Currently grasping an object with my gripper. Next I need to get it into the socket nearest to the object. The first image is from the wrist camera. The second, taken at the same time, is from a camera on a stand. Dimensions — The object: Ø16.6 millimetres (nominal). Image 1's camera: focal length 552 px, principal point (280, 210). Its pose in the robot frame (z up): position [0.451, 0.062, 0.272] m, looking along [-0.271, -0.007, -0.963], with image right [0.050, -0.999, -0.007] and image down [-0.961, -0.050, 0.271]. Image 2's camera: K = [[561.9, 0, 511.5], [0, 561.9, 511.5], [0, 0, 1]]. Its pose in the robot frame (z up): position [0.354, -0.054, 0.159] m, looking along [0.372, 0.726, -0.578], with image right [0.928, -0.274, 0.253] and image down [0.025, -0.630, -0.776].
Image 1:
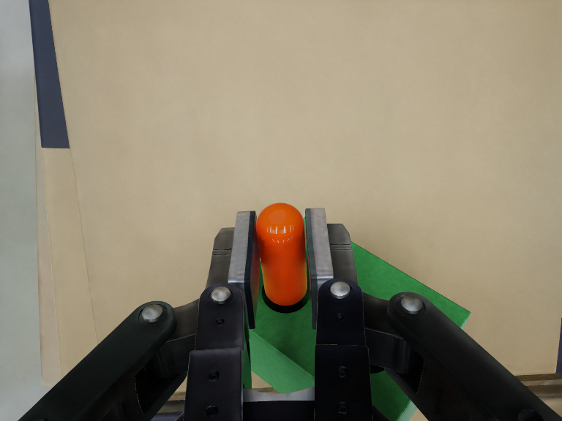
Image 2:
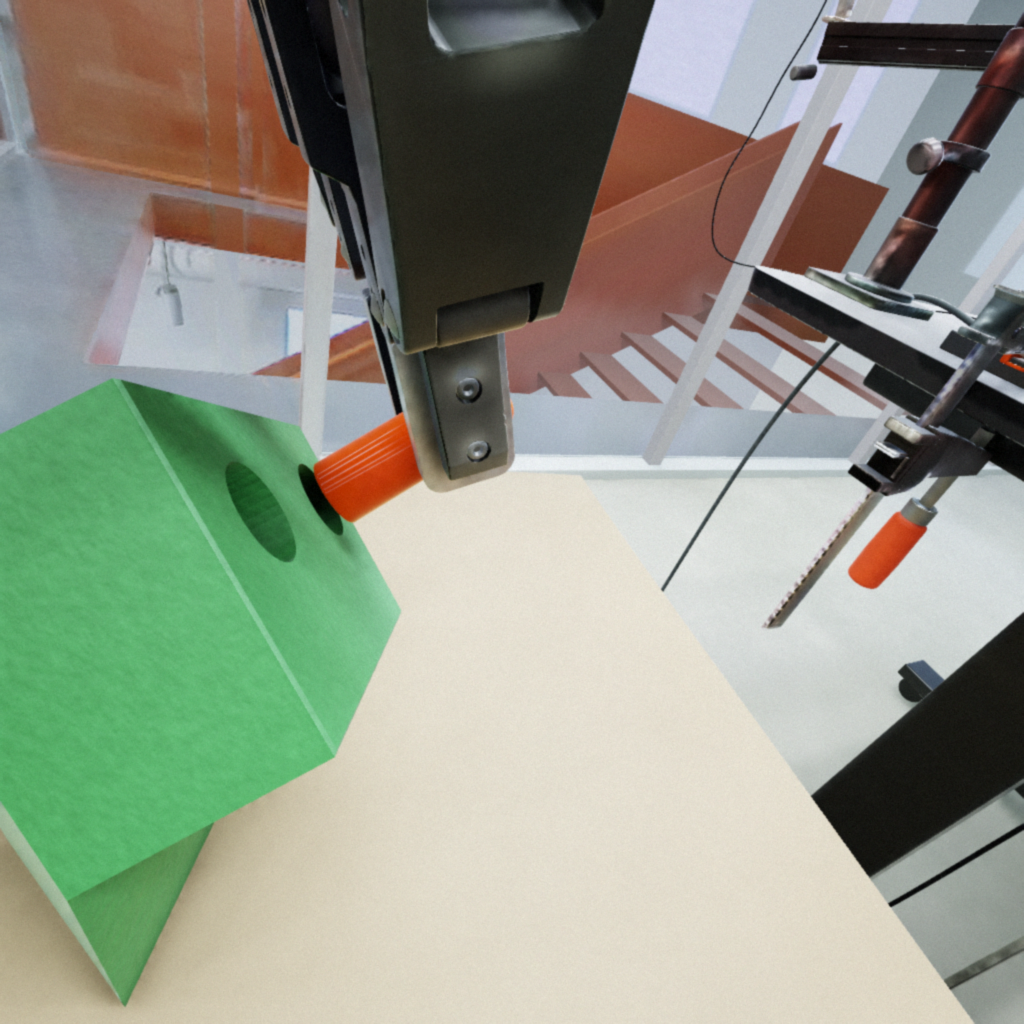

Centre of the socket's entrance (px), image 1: (286, 291)
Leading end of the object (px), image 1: (285, 286)
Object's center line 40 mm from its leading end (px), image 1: (280, 229)
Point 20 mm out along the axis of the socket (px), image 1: (284, 262)
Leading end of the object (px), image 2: (333, 493)
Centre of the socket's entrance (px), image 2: (321, 499)
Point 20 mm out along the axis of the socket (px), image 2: (396, 461)
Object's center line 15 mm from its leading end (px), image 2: (387, 461)
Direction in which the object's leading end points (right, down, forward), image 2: [-0.86, 0.51, 0.00]
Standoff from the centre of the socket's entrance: 3.2 mm
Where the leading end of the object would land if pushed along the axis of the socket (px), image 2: (321, 500)
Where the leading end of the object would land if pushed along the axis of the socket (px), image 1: (286, 291)

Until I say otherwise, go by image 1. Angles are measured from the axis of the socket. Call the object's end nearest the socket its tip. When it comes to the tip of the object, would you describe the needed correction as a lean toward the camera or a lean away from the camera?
Toward
